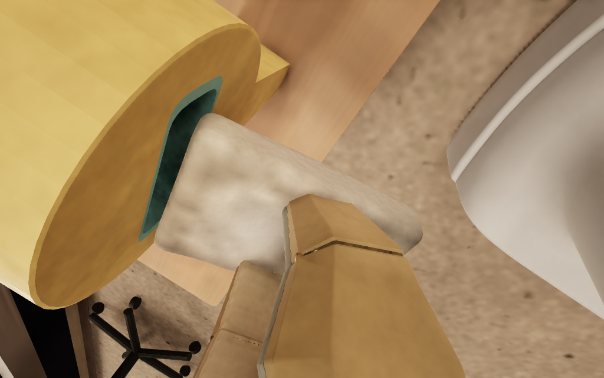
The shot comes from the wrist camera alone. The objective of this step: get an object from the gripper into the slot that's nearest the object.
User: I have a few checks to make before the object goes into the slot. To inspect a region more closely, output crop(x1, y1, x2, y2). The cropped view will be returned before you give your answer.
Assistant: crop(40, 60, 320, 340)
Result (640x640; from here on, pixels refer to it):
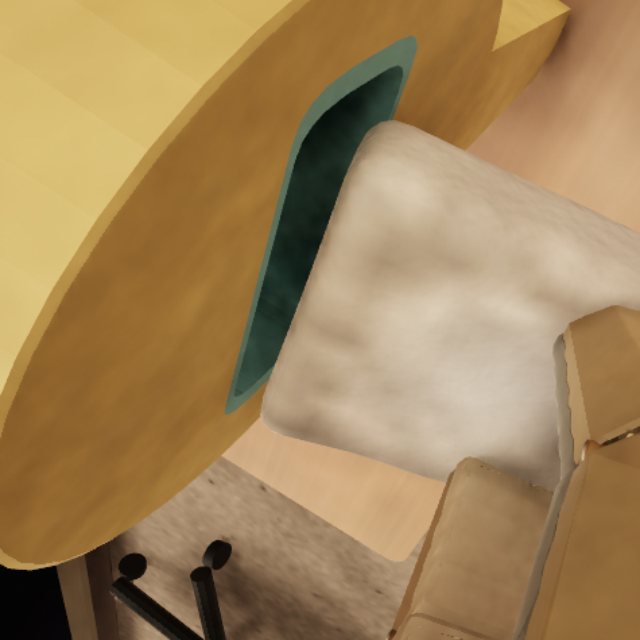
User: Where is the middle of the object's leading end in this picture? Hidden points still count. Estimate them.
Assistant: (306, 282)
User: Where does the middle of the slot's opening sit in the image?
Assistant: (310, 250)
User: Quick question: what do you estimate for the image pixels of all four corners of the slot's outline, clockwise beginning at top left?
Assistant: (306, 119), (413, 53), (312, 327), (226, 410)
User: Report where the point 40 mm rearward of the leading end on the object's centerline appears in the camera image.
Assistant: (507, 354)
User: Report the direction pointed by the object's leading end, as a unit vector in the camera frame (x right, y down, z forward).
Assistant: [-0.88, -0.36, -0.32]
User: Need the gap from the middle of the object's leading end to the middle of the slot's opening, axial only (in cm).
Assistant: 0.28 cm
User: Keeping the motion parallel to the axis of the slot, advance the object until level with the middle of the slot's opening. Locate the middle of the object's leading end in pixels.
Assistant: (292, 273)
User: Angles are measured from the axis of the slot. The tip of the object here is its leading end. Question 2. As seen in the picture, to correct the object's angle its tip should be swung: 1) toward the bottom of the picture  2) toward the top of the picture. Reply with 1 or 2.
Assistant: 2
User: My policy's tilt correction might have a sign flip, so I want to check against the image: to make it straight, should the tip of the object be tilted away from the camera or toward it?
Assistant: The tip should be tilted away from the camera.
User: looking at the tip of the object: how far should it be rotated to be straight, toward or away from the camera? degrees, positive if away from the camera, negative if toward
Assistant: +13.4°
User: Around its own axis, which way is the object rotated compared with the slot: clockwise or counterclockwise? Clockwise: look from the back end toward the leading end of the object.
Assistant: clockwise
